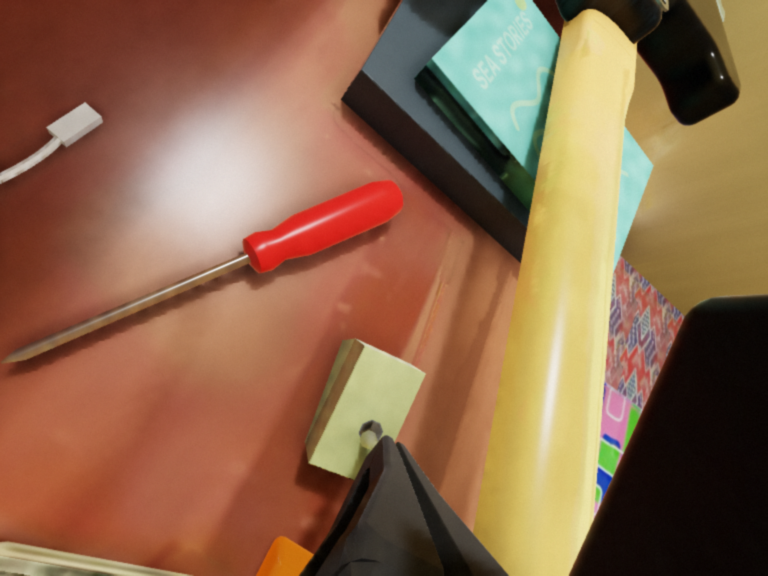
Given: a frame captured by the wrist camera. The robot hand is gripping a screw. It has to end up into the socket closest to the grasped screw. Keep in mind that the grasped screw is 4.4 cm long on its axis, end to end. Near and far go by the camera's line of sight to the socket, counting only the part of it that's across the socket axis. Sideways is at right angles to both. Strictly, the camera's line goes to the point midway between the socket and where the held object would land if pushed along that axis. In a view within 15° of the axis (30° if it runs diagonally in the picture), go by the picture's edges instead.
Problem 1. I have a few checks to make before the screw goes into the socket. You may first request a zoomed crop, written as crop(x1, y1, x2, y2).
crop(320, 390, 420, 490)
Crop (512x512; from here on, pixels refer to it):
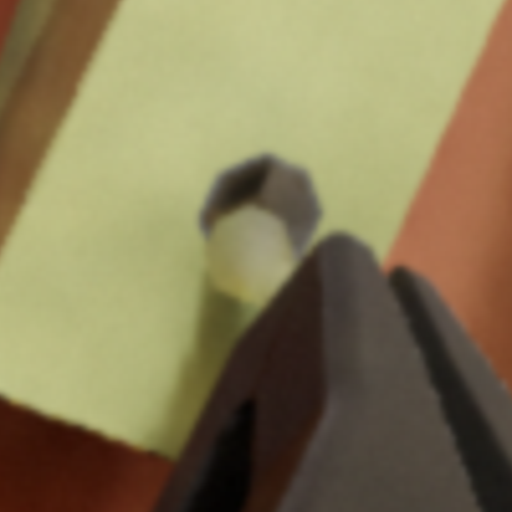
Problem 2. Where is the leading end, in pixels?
(245, 250)
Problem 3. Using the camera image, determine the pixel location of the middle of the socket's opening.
(260, 216)
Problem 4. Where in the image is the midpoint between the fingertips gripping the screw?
(333, 308)
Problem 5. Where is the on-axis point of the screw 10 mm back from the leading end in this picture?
(269, 278)
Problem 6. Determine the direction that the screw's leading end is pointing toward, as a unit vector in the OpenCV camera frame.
[-0.23, 0.12, 0.96]
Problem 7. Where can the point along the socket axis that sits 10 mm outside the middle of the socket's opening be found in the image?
(286, 259)
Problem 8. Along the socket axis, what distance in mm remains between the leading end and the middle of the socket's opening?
1 mm
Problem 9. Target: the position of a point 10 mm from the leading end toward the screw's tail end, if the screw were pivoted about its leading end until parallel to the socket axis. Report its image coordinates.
(271, 295)
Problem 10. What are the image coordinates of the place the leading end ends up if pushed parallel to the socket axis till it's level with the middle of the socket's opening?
(244, 247)
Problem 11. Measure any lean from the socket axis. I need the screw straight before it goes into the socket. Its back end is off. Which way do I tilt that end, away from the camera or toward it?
Away from the camera.
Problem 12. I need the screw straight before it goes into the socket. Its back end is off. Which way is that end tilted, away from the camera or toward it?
Toward the camera.
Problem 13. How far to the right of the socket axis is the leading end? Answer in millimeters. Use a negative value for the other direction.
-3
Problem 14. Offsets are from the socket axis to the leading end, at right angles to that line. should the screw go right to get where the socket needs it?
yes
